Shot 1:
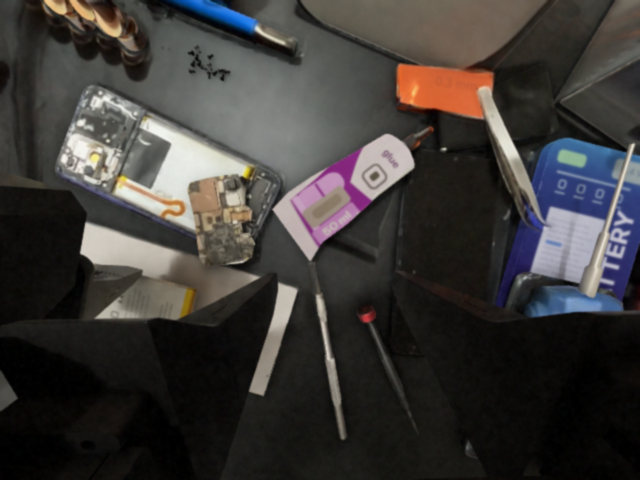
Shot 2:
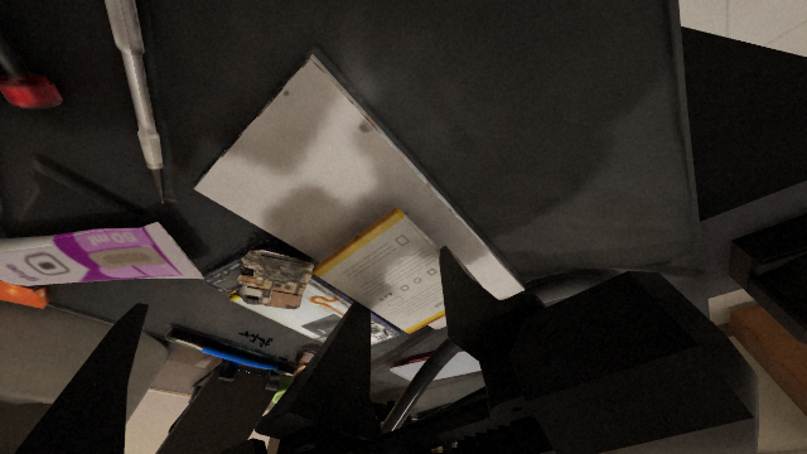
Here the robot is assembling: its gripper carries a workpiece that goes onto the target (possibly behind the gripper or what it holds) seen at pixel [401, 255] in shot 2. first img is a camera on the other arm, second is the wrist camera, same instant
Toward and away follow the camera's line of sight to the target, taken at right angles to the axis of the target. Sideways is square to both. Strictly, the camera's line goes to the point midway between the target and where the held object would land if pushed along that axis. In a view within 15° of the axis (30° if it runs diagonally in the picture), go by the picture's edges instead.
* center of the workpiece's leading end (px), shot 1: (123, 314)
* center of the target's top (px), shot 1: (147, 302)
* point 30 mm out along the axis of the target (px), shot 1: (109, 318)
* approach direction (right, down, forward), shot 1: [-0.02, -0.04, 1.00]
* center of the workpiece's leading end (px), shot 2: (403, 279)
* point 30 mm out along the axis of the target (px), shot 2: (403, 294)
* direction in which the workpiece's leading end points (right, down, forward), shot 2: [-0.06, -0.61, 0.79]
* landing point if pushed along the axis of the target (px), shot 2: (402, 254)
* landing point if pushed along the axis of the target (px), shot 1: (146, 304)

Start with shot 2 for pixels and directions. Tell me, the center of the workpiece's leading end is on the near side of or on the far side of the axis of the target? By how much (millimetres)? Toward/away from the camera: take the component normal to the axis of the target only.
near side, 0.5 mm

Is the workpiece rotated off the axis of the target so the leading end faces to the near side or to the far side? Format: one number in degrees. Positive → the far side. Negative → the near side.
7

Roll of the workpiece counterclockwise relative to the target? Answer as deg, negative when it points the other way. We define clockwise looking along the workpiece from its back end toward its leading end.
0
